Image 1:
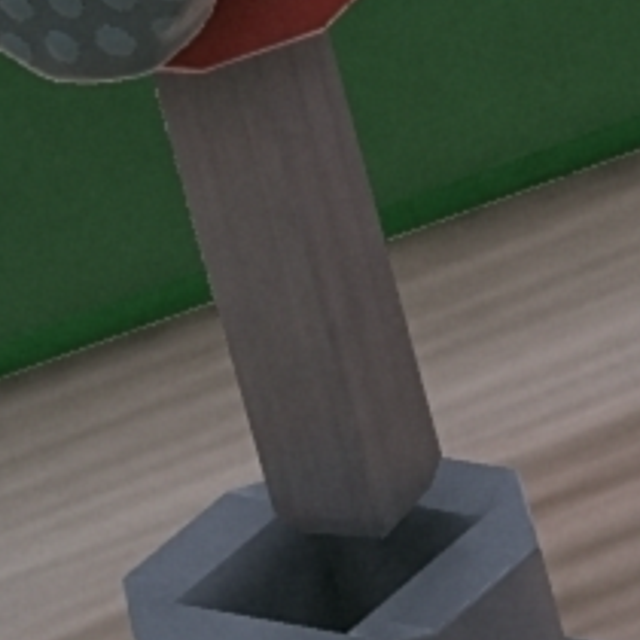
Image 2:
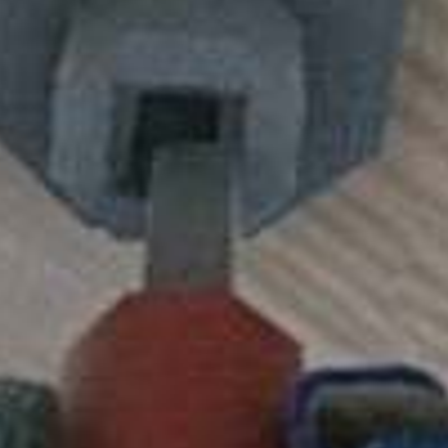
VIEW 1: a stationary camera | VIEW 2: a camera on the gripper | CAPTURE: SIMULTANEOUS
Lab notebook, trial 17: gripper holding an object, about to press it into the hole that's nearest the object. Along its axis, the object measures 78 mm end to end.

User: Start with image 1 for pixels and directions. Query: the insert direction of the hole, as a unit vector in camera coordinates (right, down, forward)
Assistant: [0.24, 0.87, 0.44]
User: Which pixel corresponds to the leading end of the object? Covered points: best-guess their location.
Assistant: (365, 511)
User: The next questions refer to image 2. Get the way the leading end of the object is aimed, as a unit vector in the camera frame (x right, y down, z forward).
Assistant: [-0.04, -0.69, 0.73]
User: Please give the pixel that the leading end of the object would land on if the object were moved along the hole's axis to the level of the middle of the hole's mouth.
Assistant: (199, 159)
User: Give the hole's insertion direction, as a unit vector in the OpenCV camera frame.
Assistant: [-0.03, -0.68, 0.73]
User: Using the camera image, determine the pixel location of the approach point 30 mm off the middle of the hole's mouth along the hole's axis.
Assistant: (157, 319)
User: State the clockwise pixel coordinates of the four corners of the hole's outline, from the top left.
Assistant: (117, 84), (243, 95), (230, 202), (109, 192)
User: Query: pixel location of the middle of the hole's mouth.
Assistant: (175, 144)
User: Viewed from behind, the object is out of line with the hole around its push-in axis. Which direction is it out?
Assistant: Counterclockwise
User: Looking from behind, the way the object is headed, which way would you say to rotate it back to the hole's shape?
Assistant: Clockwise.
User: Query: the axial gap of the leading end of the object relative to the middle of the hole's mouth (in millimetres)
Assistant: 2.0
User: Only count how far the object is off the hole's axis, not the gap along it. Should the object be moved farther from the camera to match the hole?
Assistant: No
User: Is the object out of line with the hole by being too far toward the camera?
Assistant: No
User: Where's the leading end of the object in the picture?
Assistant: (198, 169)
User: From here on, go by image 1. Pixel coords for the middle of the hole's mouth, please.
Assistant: (328, 560)
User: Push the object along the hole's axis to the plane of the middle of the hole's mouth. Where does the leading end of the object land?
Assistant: (374, 541)
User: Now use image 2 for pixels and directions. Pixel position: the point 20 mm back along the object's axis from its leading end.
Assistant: (191, 283)
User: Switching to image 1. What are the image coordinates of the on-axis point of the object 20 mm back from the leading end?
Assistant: (283, 212)
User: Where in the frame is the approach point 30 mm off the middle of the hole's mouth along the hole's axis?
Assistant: (200, 109)
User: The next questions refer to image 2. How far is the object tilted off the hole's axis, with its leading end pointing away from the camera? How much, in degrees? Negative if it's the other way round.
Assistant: 0
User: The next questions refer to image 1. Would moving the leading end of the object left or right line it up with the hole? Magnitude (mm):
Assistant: 2.8 mm left
